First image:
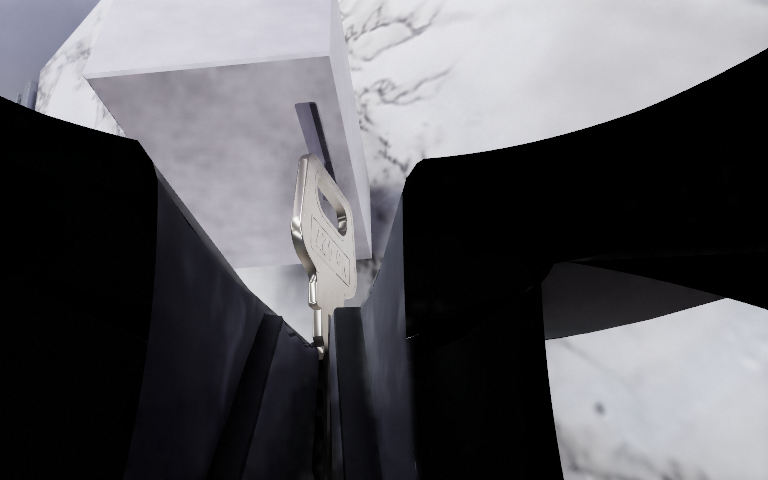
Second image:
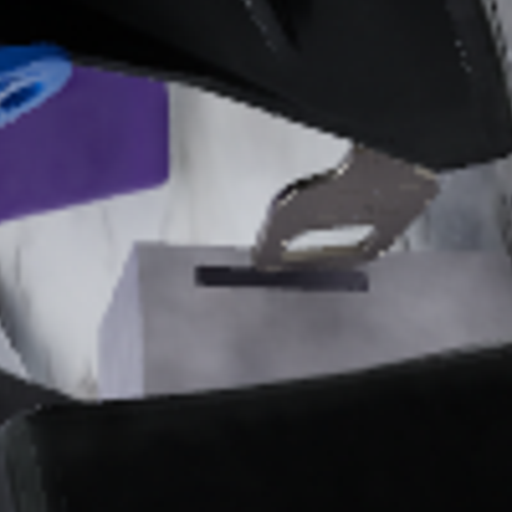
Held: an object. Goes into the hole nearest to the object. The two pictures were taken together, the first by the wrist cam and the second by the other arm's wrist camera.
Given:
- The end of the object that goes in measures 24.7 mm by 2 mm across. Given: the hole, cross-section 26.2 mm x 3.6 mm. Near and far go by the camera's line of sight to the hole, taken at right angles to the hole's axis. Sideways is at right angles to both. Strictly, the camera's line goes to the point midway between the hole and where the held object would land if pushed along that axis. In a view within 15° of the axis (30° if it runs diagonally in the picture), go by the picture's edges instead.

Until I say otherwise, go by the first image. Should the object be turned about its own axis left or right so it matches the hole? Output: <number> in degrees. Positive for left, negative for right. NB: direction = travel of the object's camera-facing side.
-11

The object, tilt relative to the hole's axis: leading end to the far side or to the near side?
near side

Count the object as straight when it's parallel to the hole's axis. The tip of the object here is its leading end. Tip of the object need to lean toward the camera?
No

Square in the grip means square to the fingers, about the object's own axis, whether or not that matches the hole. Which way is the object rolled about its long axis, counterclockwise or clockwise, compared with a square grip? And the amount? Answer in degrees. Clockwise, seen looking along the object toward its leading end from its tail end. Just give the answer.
20° counterclockwise

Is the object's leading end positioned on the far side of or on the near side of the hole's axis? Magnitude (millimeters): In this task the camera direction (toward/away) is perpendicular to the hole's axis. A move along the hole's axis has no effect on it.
3.4 mm to the far side

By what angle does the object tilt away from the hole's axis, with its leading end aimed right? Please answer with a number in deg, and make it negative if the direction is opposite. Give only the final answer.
-1

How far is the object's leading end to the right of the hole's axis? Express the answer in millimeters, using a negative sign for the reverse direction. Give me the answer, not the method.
1.7

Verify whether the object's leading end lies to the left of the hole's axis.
no
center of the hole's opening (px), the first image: x=320, y=157
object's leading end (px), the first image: x=328, y=180
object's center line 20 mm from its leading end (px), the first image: x=327, y=279
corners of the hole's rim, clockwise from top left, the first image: x=293, y=103, x=315, y=101, x=340, y=199, x=323, y=200
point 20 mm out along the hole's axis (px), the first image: x=316, y=250
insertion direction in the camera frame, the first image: [-0.04, -0.84, 0.54]
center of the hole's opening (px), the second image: x=283, y=279
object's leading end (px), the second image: x=312, y=263
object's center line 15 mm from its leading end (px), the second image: x=355, y=199
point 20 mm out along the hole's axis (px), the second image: x=326, y=192
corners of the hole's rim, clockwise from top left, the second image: x=194, y=265, x=366, y=271, x=369, y=291, x=196, y=285
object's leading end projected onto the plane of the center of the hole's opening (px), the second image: x=306, y=274
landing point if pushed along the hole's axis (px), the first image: x=329, y=169

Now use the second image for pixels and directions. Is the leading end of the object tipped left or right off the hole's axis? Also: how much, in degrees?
5° left
